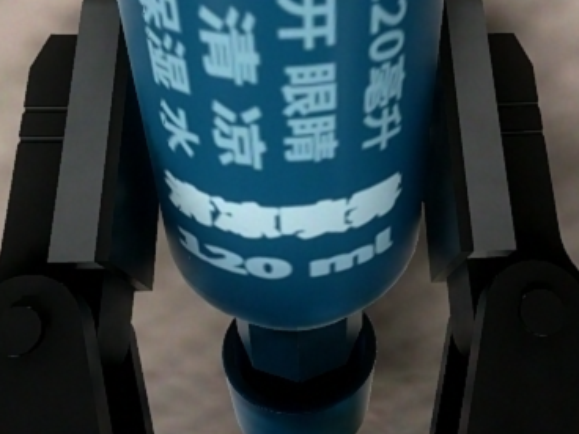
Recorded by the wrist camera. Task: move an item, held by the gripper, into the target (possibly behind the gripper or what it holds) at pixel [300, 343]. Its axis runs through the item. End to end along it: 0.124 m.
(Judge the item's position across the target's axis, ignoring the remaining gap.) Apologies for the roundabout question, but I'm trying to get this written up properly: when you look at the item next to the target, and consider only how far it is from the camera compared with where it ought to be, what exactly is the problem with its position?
It's too far from the camera
